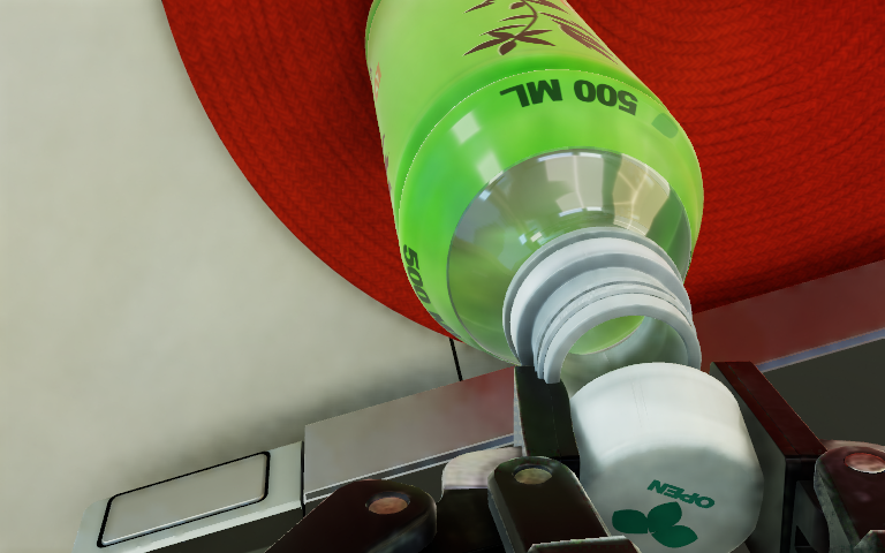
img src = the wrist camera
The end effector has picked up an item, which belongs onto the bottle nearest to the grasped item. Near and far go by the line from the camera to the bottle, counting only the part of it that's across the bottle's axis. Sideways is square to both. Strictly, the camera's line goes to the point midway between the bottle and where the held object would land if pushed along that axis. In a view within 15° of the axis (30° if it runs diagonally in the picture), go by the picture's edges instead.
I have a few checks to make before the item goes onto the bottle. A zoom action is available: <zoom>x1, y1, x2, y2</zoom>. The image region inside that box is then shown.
<zoom>450, 230, 770, 550</zoom>
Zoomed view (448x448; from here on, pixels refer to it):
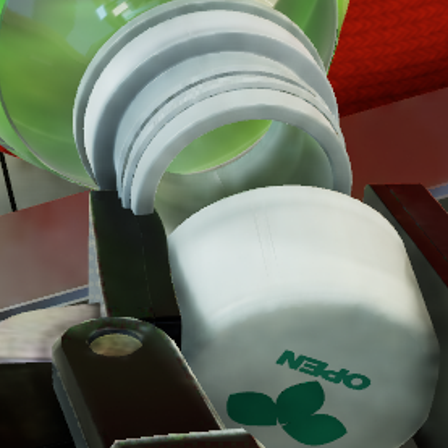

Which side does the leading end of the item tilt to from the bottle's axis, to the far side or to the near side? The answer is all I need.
Near side

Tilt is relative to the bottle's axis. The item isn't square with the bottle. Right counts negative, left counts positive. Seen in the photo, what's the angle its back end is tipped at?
8.3°

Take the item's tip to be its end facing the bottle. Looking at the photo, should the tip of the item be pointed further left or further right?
It should be pointed further left.

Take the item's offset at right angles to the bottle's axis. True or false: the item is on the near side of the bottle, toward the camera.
False
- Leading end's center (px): [274, 280]
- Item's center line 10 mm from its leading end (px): [289, 345]
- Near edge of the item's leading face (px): [229, 190]
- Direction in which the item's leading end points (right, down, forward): [0.00, -0.58, 0.82]
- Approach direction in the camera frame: [-0.11, -0.48, 0.87]
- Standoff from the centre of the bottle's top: 5.1 mm
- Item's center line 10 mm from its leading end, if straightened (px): [301, 337]
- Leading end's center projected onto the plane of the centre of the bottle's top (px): [261, 254]
